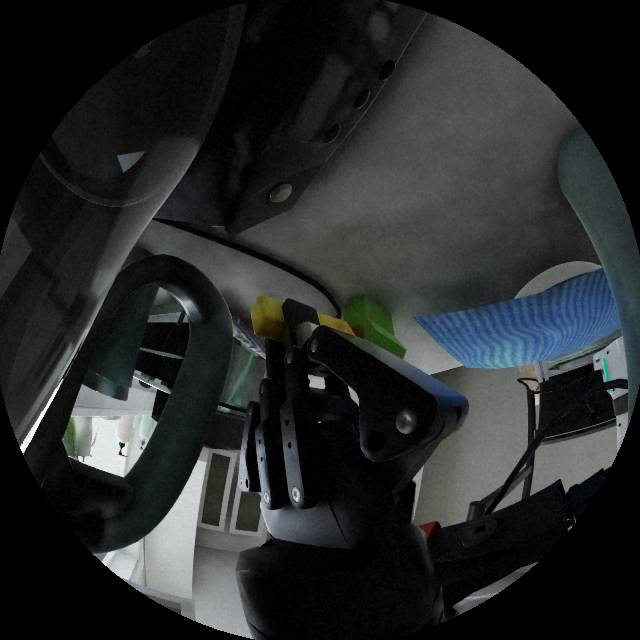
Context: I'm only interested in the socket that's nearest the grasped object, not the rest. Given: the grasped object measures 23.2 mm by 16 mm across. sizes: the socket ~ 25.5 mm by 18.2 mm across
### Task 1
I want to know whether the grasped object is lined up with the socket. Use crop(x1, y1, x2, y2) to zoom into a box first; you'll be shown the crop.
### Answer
crop(240, 210, 410, 380)
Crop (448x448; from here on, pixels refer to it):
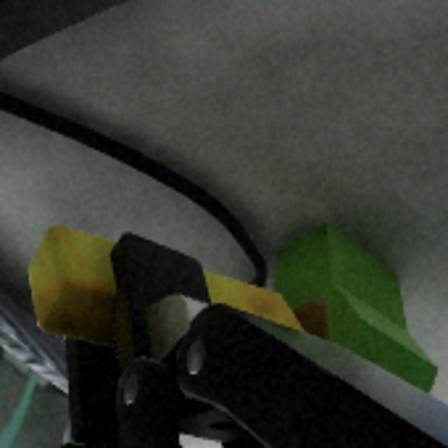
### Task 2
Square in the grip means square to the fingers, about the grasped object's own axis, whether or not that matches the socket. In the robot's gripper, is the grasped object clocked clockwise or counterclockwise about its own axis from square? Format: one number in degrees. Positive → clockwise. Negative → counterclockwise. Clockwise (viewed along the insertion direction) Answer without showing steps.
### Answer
-8
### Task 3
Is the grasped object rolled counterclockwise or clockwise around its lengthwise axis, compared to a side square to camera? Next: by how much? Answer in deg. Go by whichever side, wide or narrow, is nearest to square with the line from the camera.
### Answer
35° clockwise
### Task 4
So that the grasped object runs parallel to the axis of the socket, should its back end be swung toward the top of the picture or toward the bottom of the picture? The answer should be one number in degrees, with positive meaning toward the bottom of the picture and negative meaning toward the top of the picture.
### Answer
-10
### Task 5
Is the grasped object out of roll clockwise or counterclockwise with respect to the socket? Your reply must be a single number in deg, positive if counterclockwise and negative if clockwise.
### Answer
+25
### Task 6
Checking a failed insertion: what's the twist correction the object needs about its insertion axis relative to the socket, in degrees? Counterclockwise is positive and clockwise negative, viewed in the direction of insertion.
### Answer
-25°
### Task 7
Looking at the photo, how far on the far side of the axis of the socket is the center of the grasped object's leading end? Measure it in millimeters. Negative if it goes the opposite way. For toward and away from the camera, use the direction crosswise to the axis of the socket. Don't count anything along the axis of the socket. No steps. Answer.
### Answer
-1.5
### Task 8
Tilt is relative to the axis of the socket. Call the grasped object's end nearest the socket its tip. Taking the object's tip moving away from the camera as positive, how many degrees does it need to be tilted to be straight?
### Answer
-6°
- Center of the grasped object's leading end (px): (283, 336)
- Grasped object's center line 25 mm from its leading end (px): (216, 319)
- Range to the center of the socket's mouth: 17.8 cm
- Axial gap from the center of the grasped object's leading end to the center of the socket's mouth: 9.3 mm
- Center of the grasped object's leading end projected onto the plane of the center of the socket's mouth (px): (304, 348)
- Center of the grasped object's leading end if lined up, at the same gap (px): (280, 335)
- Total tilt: 12°
